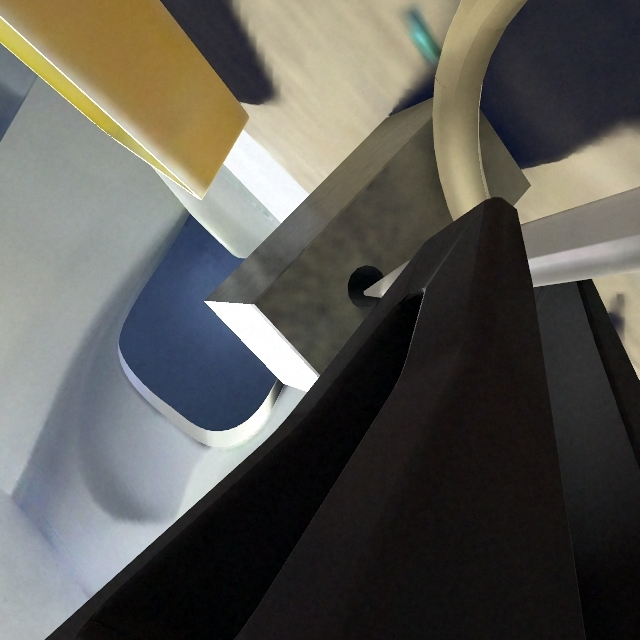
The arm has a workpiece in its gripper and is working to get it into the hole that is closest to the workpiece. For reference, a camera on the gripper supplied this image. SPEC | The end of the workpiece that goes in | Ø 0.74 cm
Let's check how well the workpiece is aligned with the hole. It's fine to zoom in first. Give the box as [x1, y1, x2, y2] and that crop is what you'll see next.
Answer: [290, 240, 410, 360]
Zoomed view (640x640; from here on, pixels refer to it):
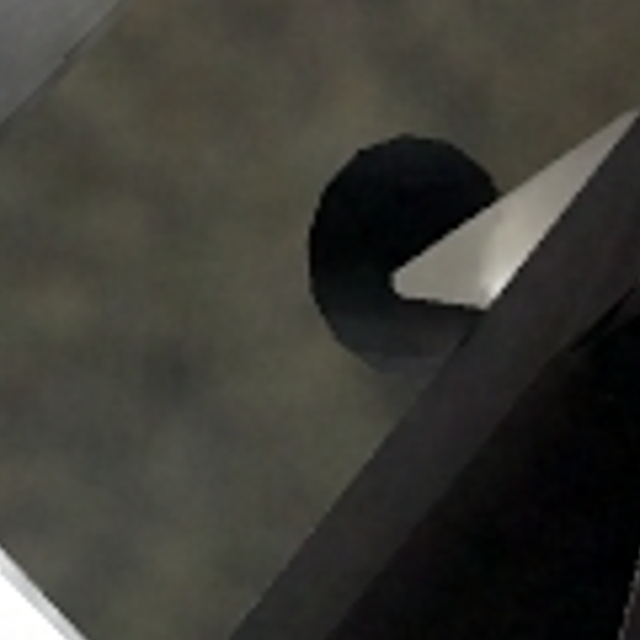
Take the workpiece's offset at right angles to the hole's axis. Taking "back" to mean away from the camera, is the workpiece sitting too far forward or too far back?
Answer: too far forward
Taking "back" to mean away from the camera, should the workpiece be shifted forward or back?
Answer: back
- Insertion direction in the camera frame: [-0.44, -0.05, 0.90]
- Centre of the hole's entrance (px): (413, 256)
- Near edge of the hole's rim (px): (306, 254)
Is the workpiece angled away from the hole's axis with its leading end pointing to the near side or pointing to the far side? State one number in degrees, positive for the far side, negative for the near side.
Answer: 5
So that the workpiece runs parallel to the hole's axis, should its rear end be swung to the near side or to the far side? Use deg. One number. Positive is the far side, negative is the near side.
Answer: 5
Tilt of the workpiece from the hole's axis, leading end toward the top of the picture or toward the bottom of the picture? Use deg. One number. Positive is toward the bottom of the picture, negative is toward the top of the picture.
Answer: 6
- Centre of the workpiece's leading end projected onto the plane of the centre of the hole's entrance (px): (365, 281)
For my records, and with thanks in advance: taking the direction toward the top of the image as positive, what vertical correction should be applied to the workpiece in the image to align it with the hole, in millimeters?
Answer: +0.9 mm
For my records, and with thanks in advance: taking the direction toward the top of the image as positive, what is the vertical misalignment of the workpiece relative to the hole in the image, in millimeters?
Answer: -0.9 mm
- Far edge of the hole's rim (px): (517, 257)
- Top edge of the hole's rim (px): (415, 134)
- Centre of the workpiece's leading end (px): (405, 282)
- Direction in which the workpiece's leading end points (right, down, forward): [-0.36, 0.06, 0.93]
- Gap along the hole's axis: 2.9 mm
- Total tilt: 8 degrees
